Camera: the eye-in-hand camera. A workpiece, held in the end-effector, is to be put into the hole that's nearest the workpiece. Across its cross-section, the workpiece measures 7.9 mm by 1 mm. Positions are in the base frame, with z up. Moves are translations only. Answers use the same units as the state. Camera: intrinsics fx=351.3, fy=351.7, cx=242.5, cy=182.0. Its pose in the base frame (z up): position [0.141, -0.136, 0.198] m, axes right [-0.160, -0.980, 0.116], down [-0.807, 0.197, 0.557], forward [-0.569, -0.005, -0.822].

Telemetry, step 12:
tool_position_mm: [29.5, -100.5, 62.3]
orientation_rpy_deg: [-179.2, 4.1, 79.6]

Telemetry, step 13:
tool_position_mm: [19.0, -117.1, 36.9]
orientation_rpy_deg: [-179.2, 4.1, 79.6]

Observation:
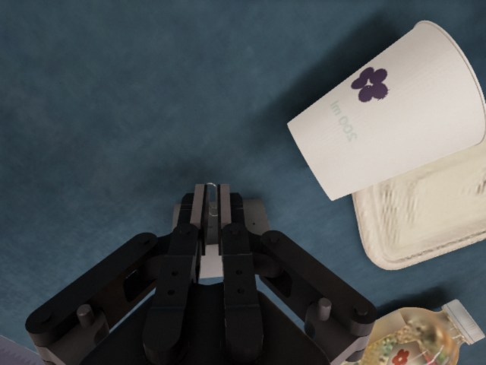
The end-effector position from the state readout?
[19.0, -117.1, 36.9]
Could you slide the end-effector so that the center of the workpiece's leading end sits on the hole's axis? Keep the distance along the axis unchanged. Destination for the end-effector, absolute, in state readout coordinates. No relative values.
[19.8, -112.2, 36.3]
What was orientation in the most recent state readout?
[-179.2, 4.1, 79.6]
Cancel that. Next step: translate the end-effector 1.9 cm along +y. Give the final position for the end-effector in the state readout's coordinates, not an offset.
[19.0, -98.1, 36.9]
